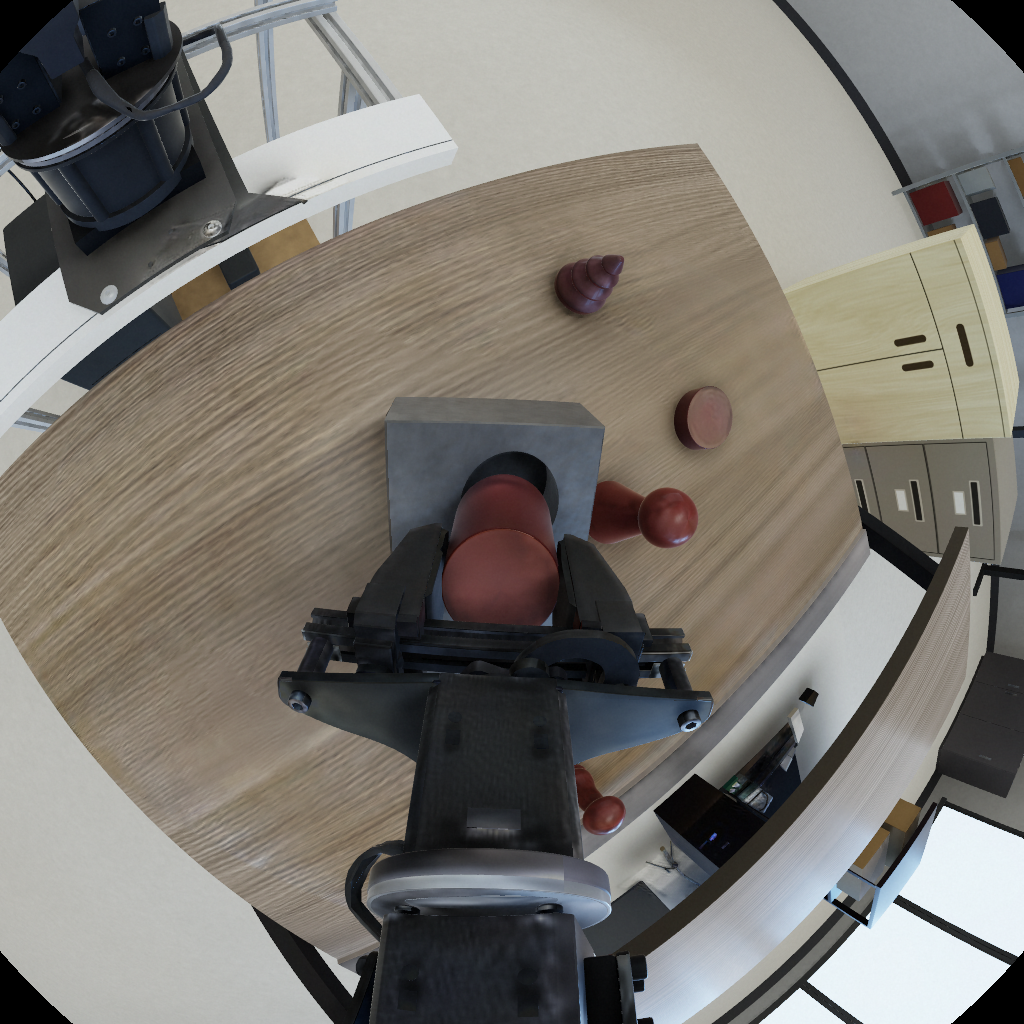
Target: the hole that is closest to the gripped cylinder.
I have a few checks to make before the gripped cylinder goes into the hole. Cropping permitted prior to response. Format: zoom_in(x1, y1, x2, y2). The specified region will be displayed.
zoom_in(370, 440, 590, 660)
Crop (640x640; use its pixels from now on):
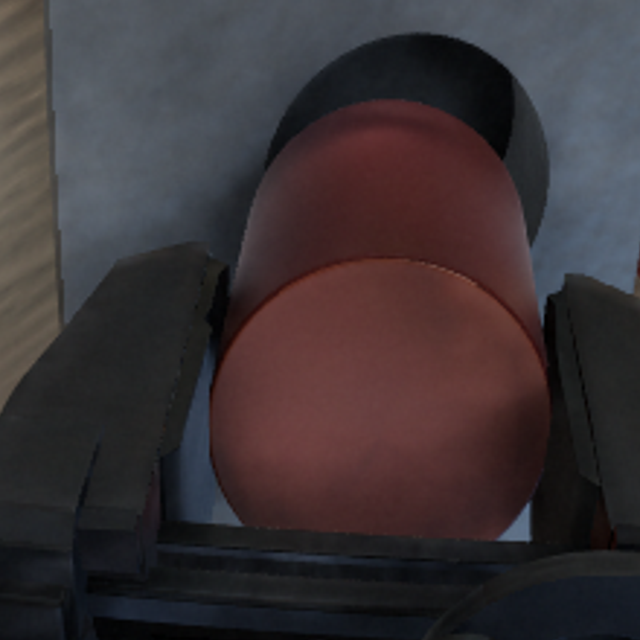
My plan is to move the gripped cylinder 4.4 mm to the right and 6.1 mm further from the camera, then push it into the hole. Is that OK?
No. That move goes the wrong way. Tilt the gripped cylinder's rear end 6° to the right and 2° further from the camera, pivoting on its leading end. Move the gripped cylinder 4.4 mm to the right and 6.1 mm nearer to the camera. Then guide it straight in.
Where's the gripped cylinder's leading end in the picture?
(385, 249)
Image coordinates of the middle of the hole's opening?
(407, 192)
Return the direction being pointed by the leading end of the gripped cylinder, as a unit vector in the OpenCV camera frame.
[-0.02, -0.44, 0.90]
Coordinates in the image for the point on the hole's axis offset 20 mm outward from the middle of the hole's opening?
(428, 270)
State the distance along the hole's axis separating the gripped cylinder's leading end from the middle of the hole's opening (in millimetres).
2.0
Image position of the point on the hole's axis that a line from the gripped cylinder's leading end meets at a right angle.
(409, 199)
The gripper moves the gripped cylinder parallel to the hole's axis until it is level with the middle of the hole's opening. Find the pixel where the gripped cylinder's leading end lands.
(383, 242)
